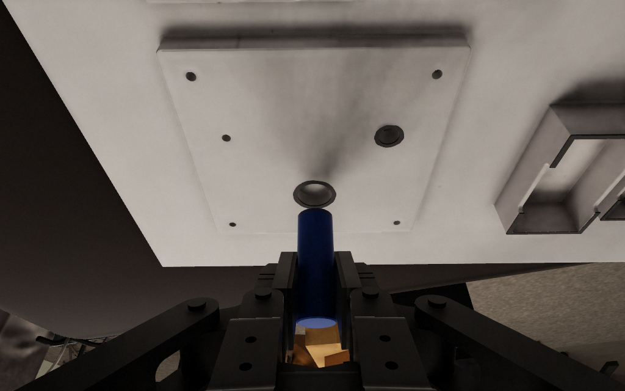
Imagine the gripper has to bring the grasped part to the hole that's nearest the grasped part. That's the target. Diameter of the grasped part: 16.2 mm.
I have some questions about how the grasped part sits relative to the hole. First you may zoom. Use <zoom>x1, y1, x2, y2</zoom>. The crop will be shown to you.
<zoom>200, 140, 420, 360</zoom>
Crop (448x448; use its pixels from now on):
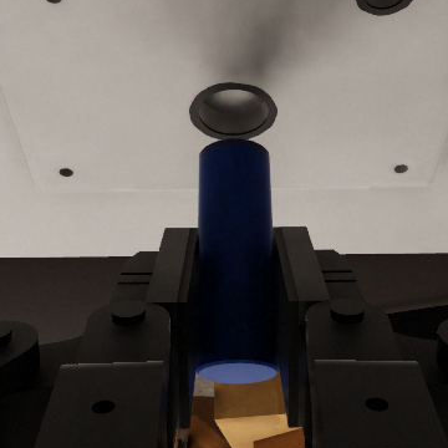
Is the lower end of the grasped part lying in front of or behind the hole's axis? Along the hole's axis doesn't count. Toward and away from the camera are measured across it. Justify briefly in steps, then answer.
Leading end at [234, 155], hole at [233, 113]
Gap along the axis ≈ 15.6 mm
Pushed straight in, it lands at [233, 105]
Its miss has a component of 8.3 px toward the viewer
Scale that way ≈ 2.71 px/mm
Offset = 8.3 / 2.71 = 3.1 mm
So: in front
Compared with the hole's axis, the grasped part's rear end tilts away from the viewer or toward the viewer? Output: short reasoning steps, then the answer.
Leading end at [234, 155]
30 mm back along its center line: [236, 280]
If it were straight, that would be at [235, 271]
The difference has a component of 9.8 px away from the viewer
At about 2.42 px/mm, that's 9.8 / 2.42 = 4.0 mm
Its rear end leans asin(4.0 / 30) = 8° that way, so its leading end points toward the viewer
So: away
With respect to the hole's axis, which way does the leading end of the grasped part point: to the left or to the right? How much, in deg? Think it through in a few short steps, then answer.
Leading end at [234, 155]
30 mm back along its center line: [236, 280]
If it were straight, that would be at [235, 271]
The difference has a component of 0.1 px to the right
At about 4.86 px/mm, that's 0.1 / 4.86 = 0.0 mm
Its rear end leans asin(0.0 / 30) = 0° that way
So: 0 deg
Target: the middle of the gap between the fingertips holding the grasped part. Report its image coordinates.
[236, 286]
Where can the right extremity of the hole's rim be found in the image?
[268, 112]
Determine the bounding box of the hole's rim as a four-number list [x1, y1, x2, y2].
[198, 89, 268, 135]
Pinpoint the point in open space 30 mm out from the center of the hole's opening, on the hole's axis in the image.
[235, 215]
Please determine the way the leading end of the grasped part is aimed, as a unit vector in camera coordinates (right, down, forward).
[-0.01, -0.83, 0.55]
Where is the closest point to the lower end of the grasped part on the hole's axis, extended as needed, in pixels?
[234, 163]
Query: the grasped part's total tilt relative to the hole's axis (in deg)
8 deg
